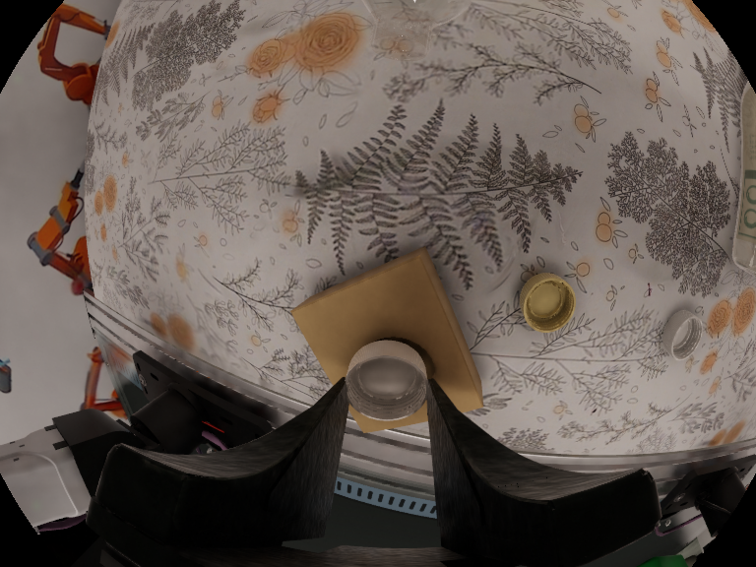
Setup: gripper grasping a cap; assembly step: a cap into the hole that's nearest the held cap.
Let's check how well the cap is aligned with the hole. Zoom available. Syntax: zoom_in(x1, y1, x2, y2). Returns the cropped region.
zoom_in(320, 290, 470, 440)
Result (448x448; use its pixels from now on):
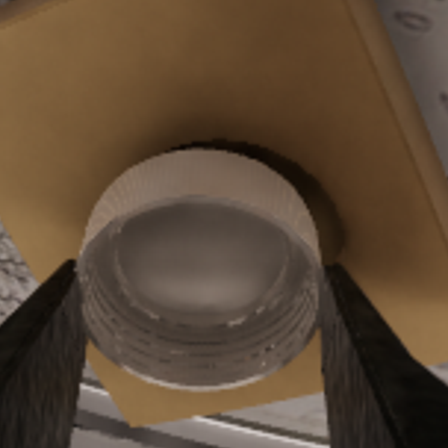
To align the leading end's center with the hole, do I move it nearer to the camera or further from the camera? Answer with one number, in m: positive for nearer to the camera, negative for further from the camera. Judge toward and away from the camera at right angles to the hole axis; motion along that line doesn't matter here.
-0.001
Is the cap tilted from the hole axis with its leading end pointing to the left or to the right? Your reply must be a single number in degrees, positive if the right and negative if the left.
-11
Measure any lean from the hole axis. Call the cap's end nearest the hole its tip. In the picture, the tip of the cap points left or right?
left
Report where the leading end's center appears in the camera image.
(201, 243)
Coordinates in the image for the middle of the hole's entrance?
(229, 241)
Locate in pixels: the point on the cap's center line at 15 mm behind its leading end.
(198, 296)
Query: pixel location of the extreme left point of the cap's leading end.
(92, 214)
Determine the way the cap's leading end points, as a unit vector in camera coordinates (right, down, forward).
[0.06, -0.30, 0.95]
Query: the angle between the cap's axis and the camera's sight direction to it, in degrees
35°
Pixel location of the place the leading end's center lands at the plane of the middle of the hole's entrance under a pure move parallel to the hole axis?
(207, 230)
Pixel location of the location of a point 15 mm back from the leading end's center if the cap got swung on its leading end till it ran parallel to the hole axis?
(180, 294)
